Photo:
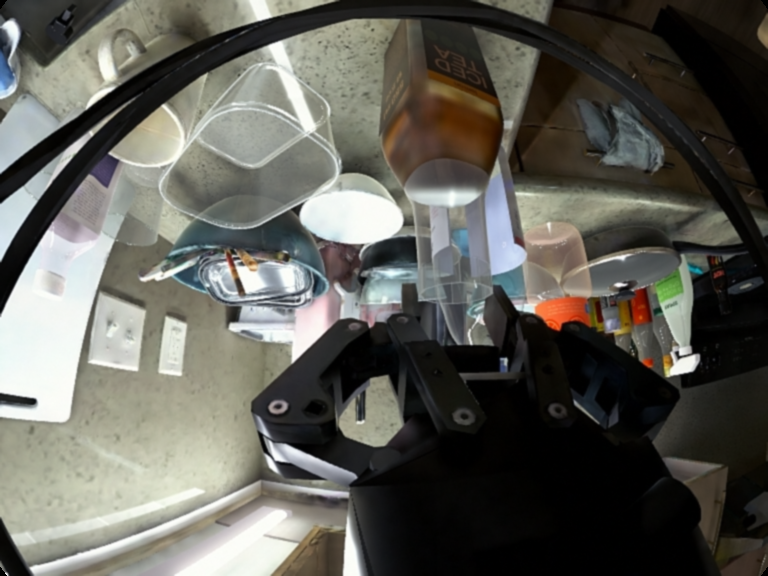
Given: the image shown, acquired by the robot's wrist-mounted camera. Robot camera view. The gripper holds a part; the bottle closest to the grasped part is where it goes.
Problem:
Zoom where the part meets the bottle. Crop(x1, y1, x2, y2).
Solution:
crop(400, 280, 530, 410)
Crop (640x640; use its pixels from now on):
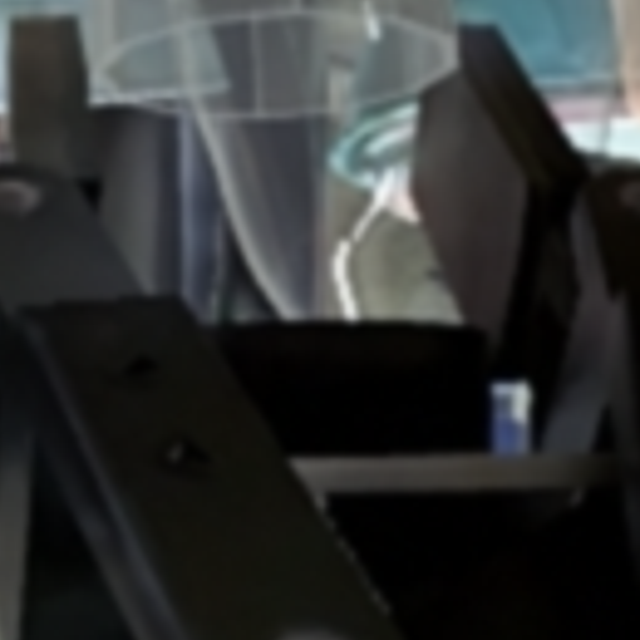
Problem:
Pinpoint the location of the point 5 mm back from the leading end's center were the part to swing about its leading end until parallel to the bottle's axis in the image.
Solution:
(279, 394)
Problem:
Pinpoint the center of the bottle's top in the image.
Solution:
(275, 70)
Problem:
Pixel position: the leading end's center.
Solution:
(278, 342)
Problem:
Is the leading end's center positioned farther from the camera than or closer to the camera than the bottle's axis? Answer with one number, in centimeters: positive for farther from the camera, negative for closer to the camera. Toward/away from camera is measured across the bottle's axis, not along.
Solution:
0.74
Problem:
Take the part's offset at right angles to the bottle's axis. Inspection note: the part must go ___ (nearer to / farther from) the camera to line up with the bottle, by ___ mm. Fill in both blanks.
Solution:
Nearer to, 7.4 mm
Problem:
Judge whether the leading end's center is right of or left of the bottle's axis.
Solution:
left
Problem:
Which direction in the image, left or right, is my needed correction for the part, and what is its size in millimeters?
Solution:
Right, 0.8 mm
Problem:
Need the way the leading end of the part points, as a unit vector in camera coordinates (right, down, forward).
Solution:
[0.03, -0.96, 0.28]
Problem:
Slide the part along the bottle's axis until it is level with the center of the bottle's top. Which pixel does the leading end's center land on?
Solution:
(268, 91)
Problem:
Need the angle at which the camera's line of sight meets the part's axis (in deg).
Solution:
85
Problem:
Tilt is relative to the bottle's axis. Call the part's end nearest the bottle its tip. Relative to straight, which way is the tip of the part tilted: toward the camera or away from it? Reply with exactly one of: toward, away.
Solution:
toward
